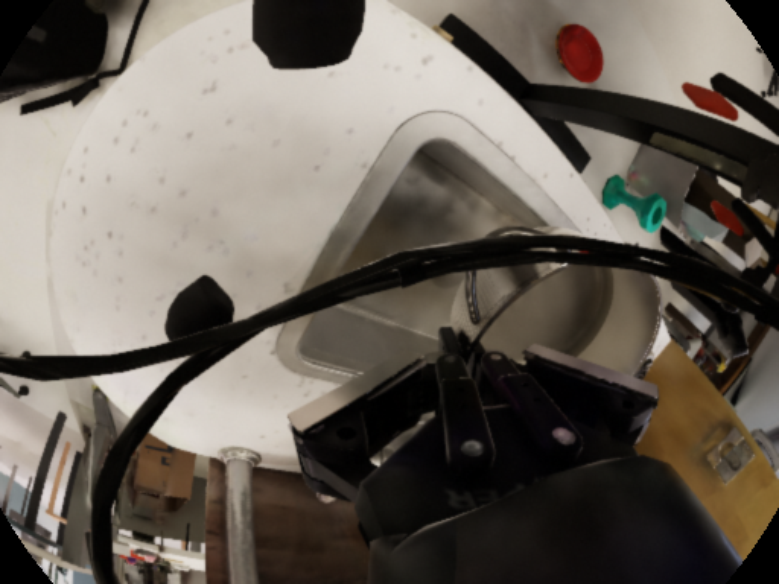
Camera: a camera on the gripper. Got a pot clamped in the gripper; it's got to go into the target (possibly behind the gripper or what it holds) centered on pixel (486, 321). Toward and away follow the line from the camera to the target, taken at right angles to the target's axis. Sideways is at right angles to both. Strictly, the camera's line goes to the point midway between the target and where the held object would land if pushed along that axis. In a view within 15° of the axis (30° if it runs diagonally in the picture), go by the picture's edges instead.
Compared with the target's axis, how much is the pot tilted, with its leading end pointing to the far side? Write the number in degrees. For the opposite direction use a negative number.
12
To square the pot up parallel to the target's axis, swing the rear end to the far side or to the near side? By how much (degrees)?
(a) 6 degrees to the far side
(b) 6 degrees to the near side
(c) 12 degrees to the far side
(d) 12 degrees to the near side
c
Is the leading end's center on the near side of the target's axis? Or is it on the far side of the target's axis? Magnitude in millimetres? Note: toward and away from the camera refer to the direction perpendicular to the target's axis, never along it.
0 mm
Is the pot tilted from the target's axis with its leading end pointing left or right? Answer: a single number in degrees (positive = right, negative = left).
5
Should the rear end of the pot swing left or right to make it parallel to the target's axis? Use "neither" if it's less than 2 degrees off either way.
right
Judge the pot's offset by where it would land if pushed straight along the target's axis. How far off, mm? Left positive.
-32 mm
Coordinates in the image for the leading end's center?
(531, 305)
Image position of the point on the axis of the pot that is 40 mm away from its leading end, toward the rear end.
(557, 342)
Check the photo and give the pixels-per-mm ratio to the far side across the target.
0.9
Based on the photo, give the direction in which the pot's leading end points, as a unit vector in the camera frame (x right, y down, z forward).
[-0.02, -0.50, 0.87]
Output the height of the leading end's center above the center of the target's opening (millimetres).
15 mm
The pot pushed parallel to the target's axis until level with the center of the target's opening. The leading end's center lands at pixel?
(520, 292)
